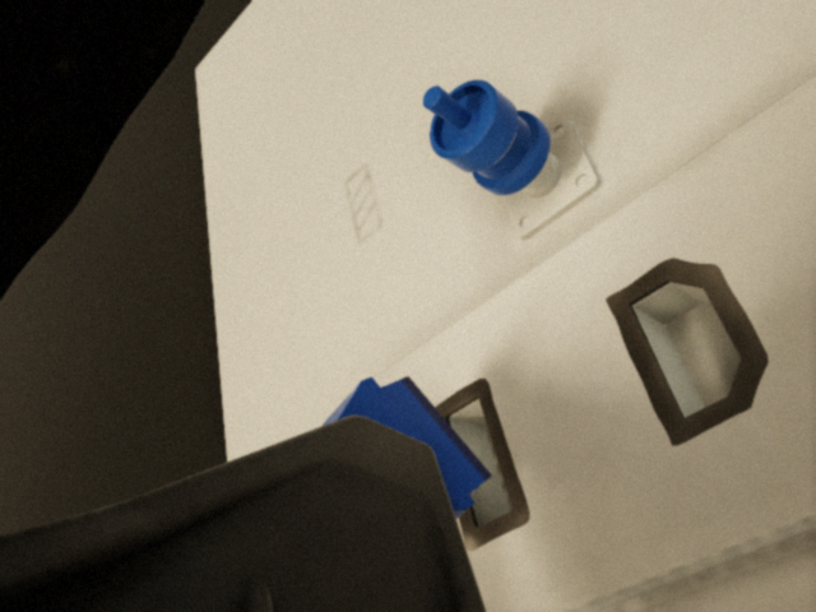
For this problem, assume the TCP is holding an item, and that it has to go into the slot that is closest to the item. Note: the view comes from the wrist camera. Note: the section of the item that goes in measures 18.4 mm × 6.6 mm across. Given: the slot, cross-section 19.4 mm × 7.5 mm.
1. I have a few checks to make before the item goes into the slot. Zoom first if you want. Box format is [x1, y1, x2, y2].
[350, 280, 600, 530]
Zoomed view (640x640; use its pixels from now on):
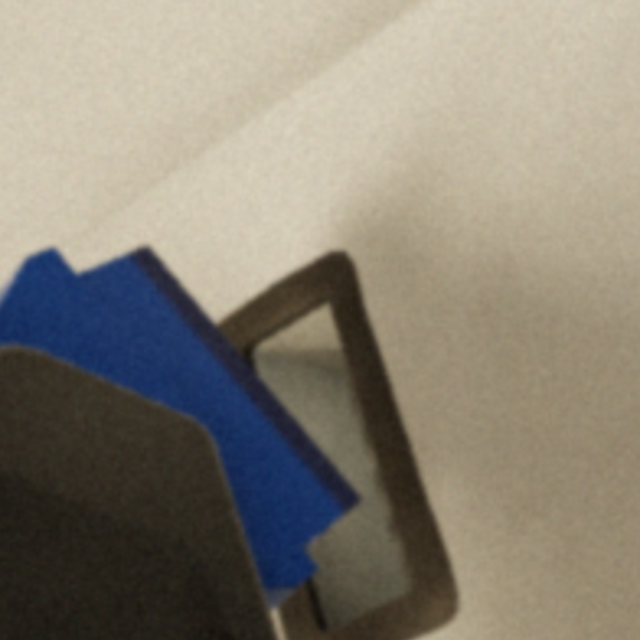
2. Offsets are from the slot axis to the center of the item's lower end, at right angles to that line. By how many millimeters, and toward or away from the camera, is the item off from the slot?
2 mm toward the camera.
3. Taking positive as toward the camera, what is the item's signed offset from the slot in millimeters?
+2 mm
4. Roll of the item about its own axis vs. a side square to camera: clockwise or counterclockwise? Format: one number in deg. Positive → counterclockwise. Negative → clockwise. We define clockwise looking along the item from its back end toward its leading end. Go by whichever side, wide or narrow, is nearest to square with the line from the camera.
11.3
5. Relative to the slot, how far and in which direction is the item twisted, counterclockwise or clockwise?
It's twisted 11.3° counterclockwise.
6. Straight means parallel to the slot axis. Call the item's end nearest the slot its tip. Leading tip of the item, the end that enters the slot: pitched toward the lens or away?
Away
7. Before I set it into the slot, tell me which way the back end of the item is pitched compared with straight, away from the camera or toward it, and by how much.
Toward the camera by 16.1°
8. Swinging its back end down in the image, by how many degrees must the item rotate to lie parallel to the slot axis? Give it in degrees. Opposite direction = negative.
-23.0
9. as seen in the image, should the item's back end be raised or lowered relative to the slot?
it should be raised.
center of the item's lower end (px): [217, 403]
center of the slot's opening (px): [323, 460]
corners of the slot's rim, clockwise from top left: [240, 346], [327, 293], [416, 589], [318, 637]
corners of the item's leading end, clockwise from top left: [148, 243], [363, 500], [288, 566], [82, 314]
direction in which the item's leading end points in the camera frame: [0.51, -0.13, 0.85]
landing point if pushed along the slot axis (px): [354, 438]
